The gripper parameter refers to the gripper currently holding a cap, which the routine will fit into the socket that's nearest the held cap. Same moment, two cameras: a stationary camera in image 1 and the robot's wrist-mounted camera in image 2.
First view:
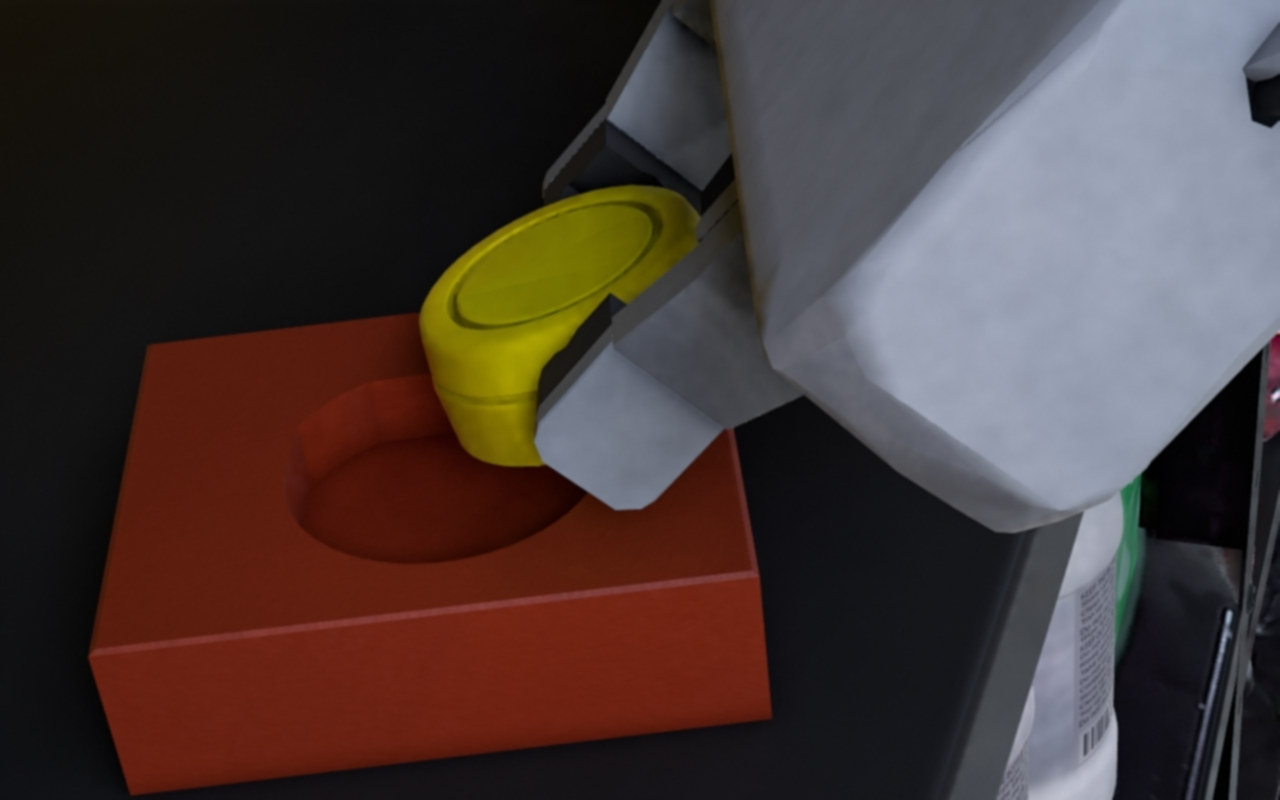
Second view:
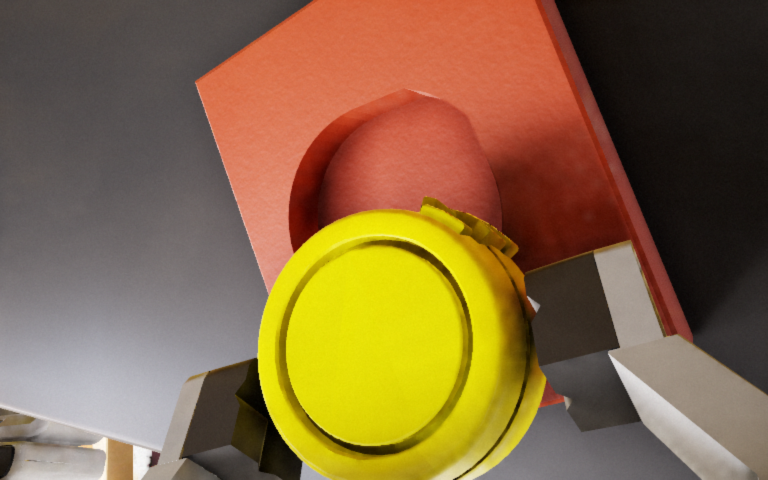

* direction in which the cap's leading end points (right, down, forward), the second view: [0.44, 0.22, 0.87]
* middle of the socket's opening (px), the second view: [388, 215]
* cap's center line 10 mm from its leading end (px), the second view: [395, 339]

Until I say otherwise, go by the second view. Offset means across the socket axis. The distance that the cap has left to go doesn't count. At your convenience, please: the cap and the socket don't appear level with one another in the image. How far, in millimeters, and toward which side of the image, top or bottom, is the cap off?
Toward the bottom, 23.6 mm

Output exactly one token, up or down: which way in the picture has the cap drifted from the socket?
down
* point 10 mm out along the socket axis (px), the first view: [427, 399]
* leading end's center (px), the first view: [599, 371]
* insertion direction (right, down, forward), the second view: [0.45, -0.08, 0.89]
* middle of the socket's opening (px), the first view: [438, 458]
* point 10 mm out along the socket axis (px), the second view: [362, 218]
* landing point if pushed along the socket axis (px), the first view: [606, 429]
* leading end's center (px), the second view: [420, 344]
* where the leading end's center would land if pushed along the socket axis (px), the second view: [441, 331]
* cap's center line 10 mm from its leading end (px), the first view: [570, 311]

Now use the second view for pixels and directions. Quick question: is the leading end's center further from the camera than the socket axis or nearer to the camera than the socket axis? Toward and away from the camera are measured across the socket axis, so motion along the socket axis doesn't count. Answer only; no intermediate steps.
nearer

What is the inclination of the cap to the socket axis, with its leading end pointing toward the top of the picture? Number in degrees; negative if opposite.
-17

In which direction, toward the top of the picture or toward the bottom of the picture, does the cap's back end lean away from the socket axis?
up

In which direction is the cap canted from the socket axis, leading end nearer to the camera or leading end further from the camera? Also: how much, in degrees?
further, 5 deg

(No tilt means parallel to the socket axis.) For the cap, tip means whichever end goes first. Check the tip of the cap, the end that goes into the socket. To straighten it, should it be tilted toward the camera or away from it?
Toward the camera

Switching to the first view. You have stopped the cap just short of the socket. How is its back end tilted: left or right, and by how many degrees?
Left, 16°
